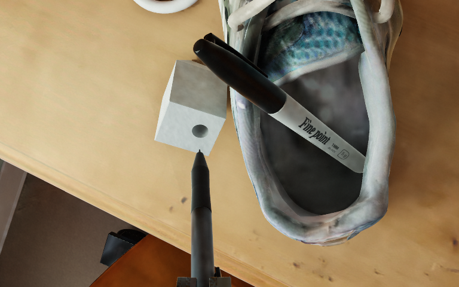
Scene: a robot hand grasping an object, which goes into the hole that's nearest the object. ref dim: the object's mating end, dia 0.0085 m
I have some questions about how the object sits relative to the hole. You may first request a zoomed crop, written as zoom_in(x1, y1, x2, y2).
zoom_in(160, 100, 270, 210)
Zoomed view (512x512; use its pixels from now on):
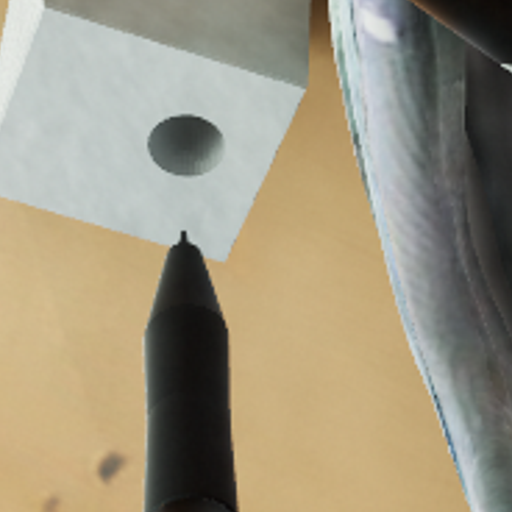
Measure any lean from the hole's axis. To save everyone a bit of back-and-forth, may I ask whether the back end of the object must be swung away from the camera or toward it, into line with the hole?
Away
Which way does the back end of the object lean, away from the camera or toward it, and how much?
Toward the camera, 6 degrees.
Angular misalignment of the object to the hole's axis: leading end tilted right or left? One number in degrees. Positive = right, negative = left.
-4
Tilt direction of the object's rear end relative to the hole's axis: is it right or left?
Right
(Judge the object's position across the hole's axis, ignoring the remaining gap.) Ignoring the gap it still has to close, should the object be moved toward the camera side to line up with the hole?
No
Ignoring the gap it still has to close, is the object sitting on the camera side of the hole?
Yes
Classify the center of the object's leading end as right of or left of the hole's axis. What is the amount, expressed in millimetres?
Right, 0.5 mm
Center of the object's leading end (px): (183, 231)
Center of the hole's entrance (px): (186, 146)
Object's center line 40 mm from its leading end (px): (195, 459)
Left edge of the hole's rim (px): (147, 142)
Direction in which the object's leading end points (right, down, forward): [-0.08, -0.54, 0.84]
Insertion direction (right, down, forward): [0.01, -0.63, 0.78]
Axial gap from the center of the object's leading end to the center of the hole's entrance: 18.6 mm
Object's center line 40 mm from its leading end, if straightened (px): (161, 490)
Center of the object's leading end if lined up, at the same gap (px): (177, 247)
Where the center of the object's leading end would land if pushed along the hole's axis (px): (191, 130)
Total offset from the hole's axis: 2.4 mm
